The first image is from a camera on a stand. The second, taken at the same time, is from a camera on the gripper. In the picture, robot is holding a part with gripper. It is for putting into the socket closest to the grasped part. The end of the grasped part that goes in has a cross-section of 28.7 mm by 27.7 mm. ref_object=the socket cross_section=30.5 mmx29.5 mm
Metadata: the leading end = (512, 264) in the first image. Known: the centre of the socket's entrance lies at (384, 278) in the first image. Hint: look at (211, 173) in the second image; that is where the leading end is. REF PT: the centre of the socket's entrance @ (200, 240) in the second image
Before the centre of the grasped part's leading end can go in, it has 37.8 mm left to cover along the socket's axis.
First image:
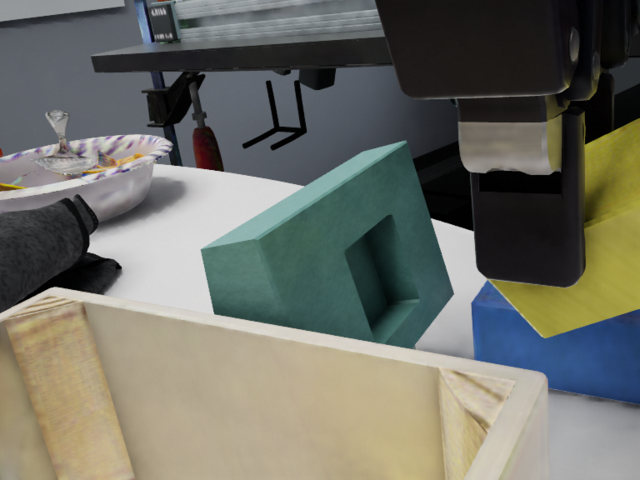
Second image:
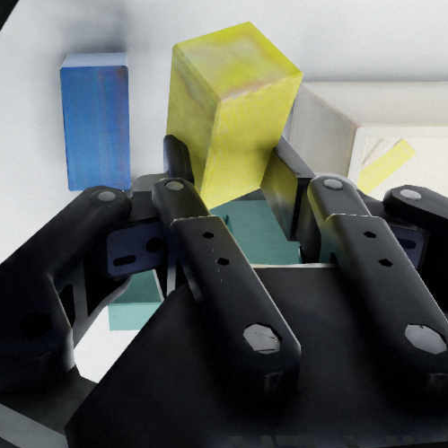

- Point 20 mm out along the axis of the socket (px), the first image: (449, 270)
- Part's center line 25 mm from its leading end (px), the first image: (609, 225)
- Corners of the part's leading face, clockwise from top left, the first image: (484, 192), (544, 260), (542, 341), (475, 270)
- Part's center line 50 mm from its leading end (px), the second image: (230, 80)
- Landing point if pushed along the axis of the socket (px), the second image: (204, 239)
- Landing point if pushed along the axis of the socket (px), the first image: (382, 281)
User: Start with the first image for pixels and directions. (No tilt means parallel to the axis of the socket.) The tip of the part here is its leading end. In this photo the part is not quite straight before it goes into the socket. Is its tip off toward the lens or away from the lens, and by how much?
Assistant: Away from the lens, 5.2°
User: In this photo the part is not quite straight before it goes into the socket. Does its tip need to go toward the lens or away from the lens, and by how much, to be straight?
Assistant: Toward the lens, 5.2°
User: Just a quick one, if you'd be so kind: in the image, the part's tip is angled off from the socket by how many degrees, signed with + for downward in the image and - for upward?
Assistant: +14.2°
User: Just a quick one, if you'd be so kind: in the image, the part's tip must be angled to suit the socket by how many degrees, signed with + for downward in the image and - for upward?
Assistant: -14.2°
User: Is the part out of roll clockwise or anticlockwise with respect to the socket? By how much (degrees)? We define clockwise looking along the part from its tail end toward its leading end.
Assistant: Anticlockwise, 22.9°
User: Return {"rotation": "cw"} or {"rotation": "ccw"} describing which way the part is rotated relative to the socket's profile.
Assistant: {"rotation": "ccw"}
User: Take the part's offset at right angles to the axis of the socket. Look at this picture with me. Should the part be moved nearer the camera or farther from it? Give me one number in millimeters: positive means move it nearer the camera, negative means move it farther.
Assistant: -1.8 mm
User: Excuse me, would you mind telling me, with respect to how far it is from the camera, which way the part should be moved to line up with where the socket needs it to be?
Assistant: Farther from the camera
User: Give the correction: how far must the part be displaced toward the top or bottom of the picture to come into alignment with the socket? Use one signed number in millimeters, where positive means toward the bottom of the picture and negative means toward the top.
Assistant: -0.7 mm
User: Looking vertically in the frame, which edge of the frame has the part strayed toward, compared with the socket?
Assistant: The bottom edge
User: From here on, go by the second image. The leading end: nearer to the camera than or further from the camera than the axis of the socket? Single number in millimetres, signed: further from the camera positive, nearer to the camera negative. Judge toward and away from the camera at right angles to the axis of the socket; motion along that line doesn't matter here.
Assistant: 0.5
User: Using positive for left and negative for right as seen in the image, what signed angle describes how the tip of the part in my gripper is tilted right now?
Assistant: 3.0°
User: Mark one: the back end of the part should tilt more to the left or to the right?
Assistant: left
